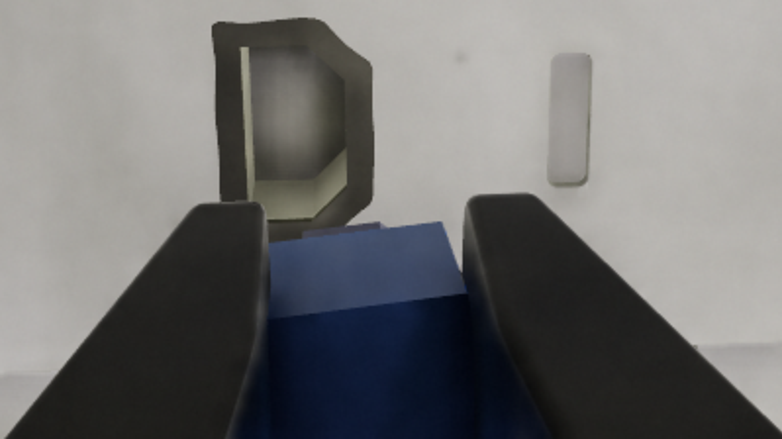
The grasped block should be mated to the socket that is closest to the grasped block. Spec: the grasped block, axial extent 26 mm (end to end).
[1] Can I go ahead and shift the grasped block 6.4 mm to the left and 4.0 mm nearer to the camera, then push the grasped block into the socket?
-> No. Tilt the grasped block's rear end 9° further from the camera, pivoting on its leading end. Then make that move, and slide it straight in.
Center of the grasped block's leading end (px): x=367, y=328
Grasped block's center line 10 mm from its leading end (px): x=372, y=377
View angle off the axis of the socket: 20°
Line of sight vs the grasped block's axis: 20°
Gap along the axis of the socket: 32.1 mm
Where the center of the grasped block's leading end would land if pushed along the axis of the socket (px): x=359, y=174
